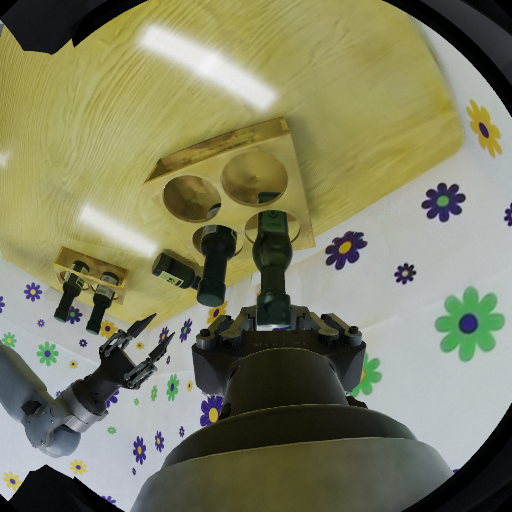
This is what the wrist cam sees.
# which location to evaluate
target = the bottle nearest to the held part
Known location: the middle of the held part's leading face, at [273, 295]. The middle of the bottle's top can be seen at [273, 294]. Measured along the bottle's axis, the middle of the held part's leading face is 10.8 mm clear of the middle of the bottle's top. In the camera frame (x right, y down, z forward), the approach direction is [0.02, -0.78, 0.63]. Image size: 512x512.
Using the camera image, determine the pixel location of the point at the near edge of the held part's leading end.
[273, 291]
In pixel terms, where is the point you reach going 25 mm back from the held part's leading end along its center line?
[273, 322]
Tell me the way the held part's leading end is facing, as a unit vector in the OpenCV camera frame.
[0.01, -0.92, 0.40]
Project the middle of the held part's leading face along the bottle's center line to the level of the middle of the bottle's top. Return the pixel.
[273, 286]
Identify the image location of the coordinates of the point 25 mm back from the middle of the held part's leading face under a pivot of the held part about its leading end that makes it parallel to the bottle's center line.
[273, 320]
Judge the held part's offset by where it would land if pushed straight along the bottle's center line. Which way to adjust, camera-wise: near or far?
Far.
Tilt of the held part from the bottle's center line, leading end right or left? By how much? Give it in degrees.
right, 0.4°
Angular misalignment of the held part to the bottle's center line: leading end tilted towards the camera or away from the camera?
towards
